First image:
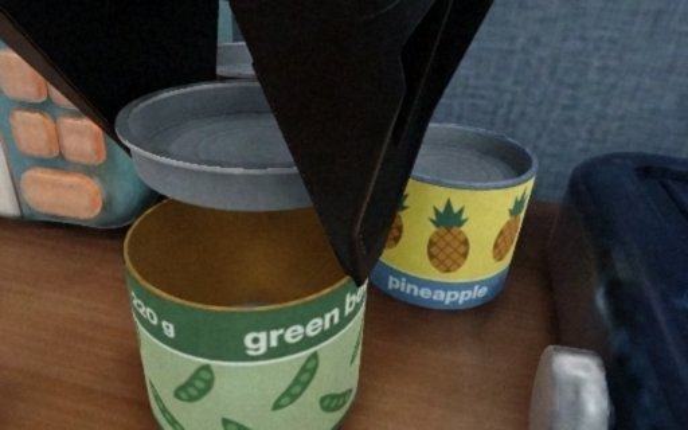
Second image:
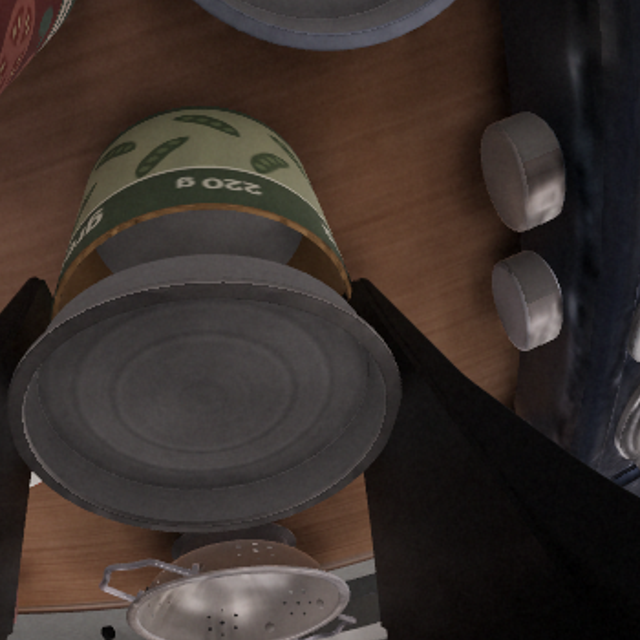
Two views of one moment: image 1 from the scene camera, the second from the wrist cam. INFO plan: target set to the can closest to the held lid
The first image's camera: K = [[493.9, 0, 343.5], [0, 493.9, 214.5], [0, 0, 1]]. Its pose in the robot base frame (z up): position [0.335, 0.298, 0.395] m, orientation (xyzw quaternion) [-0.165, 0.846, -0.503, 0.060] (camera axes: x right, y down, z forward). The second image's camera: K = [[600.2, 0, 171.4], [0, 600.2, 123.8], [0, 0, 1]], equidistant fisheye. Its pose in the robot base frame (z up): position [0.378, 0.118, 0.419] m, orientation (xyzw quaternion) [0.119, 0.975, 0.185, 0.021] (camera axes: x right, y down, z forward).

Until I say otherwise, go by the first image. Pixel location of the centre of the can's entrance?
(251, 232)

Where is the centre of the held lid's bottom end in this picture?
(259, 155)

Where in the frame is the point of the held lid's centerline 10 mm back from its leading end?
(258, 117)

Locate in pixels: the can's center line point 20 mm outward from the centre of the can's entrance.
(249, 162)

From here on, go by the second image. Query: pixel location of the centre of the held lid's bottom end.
(204, 390)

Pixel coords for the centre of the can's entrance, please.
(205, 337)

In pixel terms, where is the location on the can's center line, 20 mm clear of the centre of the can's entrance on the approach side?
(210, 409)

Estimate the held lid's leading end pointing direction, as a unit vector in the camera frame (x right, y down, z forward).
[0.00, -0.37, 0.93]

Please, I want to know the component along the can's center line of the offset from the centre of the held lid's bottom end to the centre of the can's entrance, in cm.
1.98 cm

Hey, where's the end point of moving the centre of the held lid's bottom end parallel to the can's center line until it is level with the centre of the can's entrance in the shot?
(199, 318)

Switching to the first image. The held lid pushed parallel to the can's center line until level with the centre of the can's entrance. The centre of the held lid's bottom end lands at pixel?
(261, 223)

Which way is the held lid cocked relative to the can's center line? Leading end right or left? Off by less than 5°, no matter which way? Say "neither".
neither

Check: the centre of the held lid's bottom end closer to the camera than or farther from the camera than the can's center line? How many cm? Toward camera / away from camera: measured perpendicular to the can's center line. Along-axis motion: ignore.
farther, 0.45 cm

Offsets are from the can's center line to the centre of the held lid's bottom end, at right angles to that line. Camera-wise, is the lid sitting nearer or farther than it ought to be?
farther

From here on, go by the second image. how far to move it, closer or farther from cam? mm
farther, 5.1 mm
